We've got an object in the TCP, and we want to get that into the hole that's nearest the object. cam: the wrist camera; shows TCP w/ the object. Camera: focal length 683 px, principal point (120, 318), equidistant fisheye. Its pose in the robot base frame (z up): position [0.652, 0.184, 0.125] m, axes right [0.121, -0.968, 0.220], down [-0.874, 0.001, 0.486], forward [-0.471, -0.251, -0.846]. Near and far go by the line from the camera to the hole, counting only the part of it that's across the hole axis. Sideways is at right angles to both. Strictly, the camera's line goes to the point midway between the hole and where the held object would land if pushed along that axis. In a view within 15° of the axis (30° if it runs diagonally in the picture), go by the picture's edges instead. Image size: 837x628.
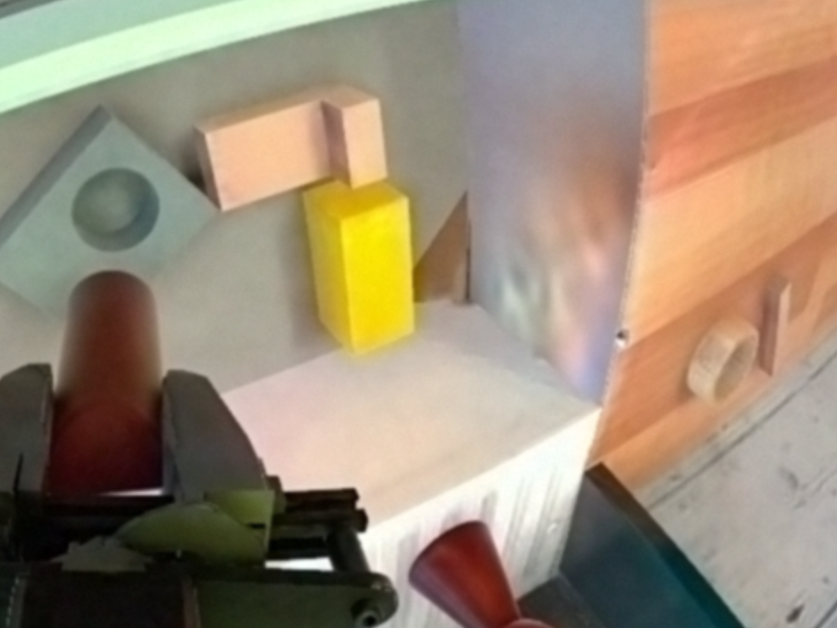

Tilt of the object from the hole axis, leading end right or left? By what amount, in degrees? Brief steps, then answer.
Leading end at (112, 309)
50 mm back along its center line: (109, 414)
If it were straight, that would be at (156, 411)
The difference has a component of 43.0 px left
At about 4.26 px/mm, that's 43.0 / 4.26 = 10.1 mm
Its rear end leans asin(10.1 / 50) = 12° that way, so its leading end points right
So: right, 12°
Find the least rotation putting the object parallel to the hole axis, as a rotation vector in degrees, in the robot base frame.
[13, 2, 0]
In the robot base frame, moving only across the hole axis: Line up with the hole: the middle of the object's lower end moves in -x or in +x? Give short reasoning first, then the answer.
Move right ≈ 14.9 mm, along [0.52, -0.85, 0.00]
Move away from the camera ≈ -16.9 mm, along [-0.85, -0.52, 0.00]
x: 14.9 × 0.52 + -16.9 × -0.85 = 22.1 mm
So: +x
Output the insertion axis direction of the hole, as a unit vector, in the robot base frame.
[0.00, 0.00, -1.00]
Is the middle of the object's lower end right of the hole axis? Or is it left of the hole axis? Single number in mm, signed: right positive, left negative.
-14.9
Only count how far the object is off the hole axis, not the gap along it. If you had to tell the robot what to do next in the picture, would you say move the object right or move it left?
I'd say move it right.
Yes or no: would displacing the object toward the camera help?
Yes
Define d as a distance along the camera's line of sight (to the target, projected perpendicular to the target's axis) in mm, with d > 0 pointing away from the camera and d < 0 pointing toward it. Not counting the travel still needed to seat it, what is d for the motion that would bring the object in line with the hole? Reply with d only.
-16.9
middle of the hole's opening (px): (116, 210)
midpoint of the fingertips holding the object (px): (110, 406)
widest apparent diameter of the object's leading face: 91 px
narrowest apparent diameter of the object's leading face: 79 px
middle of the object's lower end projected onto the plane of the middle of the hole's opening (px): (96, 274)
